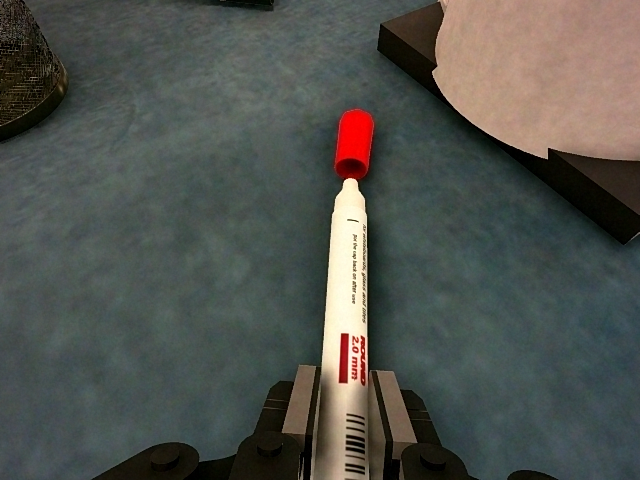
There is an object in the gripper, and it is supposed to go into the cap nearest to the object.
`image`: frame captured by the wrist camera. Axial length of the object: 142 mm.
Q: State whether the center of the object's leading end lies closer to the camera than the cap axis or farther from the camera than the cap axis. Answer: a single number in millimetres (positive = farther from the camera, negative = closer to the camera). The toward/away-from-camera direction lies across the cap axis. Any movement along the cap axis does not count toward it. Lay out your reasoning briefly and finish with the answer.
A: Leading end at (350, 174), cap at (351, 169)
Gap along the axis ≈ 3.5 mm
Pushed straight in, it lands at (351, 168)
Its miss has a component of 0.3 px closer to the camera
Scale that way ≈ 1.52 px/mm
Offset = 0.3 / 1.52 = 0.2 mm
So: -0.2
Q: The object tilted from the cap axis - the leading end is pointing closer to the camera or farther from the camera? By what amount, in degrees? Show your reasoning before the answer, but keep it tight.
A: If it were straight, the object would be seen about 47° from end-on
It's seen about 42° from end-on
Its rear end leans 47 - 42 = 5° closer to the camera, so its leading end points farther from the camera
So: Farther, 5 deg
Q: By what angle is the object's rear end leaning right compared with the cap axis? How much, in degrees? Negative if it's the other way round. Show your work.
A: Leading end at (350, 174)
50 mm back along its center line: (347, 264)
If it were straight, that would be at (339, 269)
The difference has a component of 7.8 px right
At about 2.61 px/mm, that's 7.8 / 2.61 = 3.0 mm
Its rear end leans asin(3.0 / 50) = 3° that way, so its leading end points left
So: 3
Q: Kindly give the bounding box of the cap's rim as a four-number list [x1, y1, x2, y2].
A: [336, 158, 365, 179]
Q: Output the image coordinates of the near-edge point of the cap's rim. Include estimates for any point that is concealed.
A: (352, 158)
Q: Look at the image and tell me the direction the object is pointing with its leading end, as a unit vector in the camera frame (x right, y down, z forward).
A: [0.07, -0.78, 0.62]
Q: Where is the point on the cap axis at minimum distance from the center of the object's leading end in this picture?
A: (350, 174)
